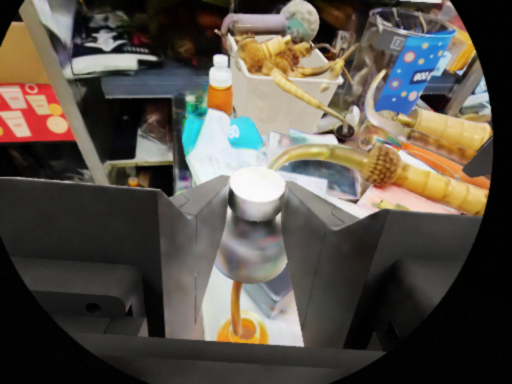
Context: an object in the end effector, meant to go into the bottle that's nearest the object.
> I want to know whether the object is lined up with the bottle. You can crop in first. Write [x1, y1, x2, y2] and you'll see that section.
[190, 280, 290, 380]
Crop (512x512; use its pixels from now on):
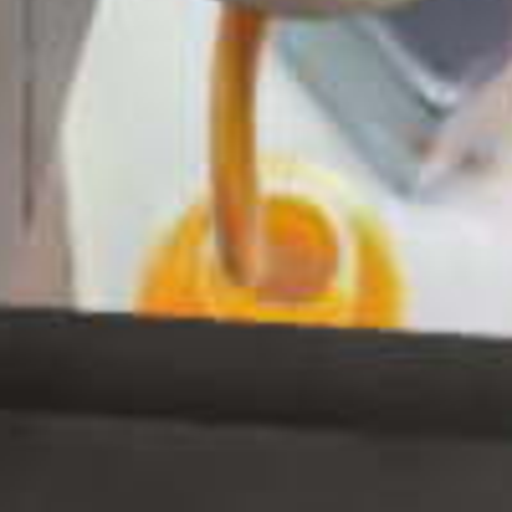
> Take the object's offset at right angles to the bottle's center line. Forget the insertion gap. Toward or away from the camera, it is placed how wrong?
Too much toward the camera
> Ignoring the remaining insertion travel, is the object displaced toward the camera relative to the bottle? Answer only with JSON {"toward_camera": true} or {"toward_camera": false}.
{"toward_camera": true}
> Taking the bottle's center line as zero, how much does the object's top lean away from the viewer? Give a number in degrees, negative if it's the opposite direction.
7
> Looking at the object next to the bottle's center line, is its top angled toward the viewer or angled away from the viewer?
Away
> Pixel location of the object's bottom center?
[241, 265]
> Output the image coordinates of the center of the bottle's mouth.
[283, 248]
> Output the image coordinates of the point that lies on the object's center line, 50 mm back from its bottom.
[265, 59]
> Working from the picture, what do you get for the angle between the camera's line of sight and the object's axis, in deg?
24 degrees
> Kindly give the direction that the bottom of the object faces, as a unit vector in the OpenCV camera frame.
[-0.09, 0.77, 0.64]
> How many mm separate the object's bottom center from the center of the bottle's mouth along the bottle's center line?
6.7 mm
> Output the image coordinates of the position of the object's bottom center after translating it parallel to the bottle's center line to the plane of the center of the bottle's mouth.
[239, 281]
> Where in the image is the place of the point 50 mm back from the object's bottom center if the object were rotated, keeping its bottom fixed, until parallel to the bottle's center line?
[265, 112]
